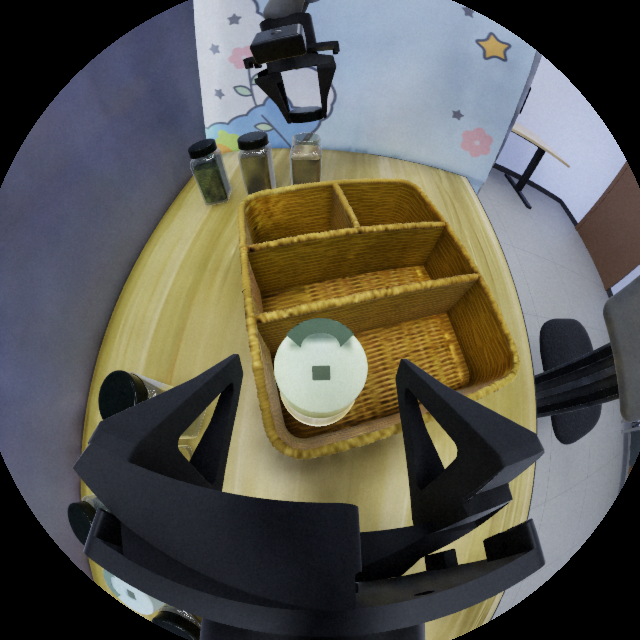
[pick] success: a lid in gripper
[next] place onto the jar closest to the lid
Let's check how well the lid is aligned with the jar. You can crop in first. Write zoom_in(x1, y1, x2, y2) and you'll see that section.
zoom_in(250, 70, 350, 170)
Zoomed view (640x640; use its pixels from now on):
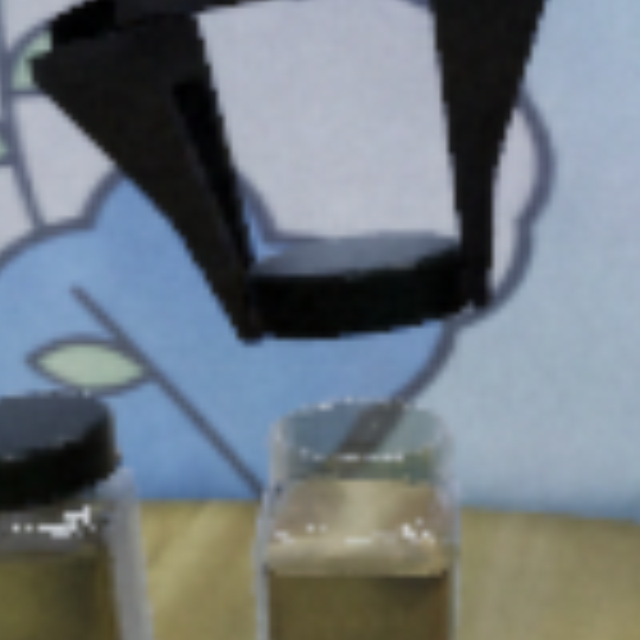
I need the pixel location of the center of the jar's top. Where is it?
(359, 426)
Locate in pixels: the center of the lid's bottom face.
(362, 311)
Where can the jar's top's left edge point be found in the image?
(265, 430)
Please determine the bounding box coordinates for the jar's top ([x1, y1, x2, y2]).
[266, 397, 452, 460]
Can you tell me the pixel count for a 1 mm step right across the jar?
5.0
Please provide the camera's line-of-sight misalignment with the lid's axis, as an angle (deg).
76
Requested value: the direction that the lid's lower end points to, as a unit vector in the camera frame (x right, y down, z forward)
[0.10, 0.46, 0.88]
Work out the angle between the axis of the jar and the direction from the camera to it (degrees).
68
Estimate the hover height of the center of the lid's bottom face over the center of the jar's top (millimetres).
24.8
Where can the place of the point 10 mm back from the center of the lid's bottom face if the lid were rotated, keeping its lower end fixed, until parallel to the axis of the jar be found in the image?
(362, 267)
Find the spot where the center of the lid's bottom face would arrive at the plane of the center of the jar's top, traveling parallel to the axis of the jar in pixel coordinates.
(364, 415)
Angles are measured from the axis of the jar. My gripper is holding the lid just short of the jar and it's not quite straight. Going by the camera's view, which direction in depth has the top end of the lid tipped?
Away from the camera
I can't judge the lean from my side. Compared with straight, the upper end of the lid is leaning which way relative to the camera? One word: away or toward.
away
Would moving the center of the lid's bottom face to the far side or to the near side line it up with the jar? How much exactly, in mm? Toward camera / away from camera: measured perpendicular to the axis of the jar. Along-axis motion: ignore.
Can't tell exactly from this view: probably between 19.0 mm to the near side and 2.0 mm to the near side. I'd look again from closer, or from another side.
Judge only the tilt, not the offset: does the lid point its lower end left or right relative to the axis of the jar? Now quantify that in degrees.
7° right
